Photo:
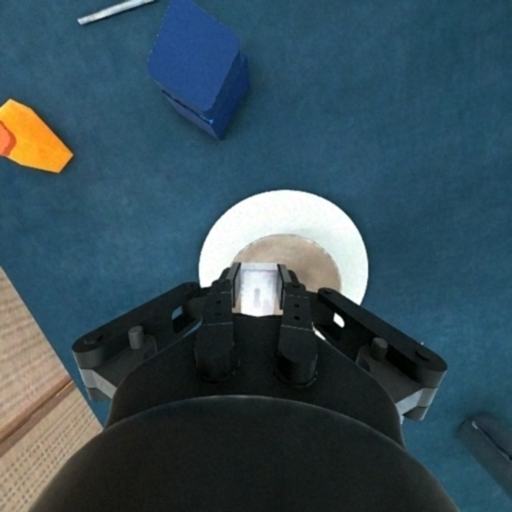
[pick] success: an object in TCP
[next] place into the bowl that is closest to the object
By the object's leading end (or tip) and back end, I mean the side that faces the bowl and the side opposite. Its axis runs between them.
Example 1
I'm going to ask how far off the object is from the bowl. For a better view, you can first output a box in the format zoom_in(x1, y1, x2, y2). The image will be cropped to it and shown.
zoom_in(130, 80, 420, 370)
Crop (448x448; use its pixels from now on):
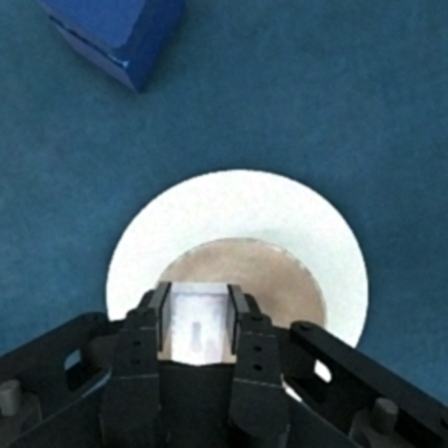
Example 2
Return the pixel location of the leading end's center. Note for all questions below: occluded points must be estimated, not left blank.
(198, 322)
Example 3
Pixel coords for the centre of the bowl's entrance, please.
(234, 329)
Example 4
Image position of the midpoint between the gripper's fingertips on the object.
(199, 303)
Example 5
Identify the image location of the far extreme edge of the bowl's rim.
(239, 404)
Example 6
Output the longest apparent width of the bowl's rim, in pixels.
176
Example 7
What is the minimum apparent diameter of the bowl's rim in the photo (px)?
160
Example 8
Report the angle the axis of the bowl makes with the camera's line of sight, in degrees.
26
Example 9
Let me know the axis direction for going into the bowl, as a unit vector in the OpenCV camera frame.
[0.04, -0.23, 0.97]
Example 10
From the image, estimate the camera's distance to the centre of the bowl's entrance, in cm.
18.8 cm
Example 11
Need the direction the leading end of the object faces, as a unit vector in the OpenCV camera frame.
[0.04, -0.46, 0.89]
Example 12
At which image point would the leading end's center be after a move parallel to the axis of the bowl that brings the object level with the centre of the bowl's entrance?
(198, 315)
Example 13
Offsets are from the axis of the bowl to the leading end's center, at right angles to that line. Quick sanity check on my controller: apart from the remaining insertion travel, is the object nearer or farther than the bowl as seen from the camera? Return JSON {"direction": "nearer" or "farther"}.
{"direction": "nearer"}
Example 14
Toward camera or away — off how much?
11 mm toward the camera.
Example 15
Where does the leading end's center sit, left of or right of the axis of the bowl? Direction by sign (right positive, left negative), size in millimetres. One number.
-23
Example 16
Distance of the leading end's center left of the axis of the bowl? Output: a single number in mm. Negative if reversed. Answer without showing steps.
+23
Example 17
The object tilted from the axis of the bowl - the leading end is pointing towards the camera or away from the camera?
Towards
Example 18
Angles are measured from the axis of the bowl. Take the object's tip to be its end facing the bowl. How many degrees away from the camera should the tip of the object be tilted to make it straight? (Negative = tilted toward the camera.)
14°
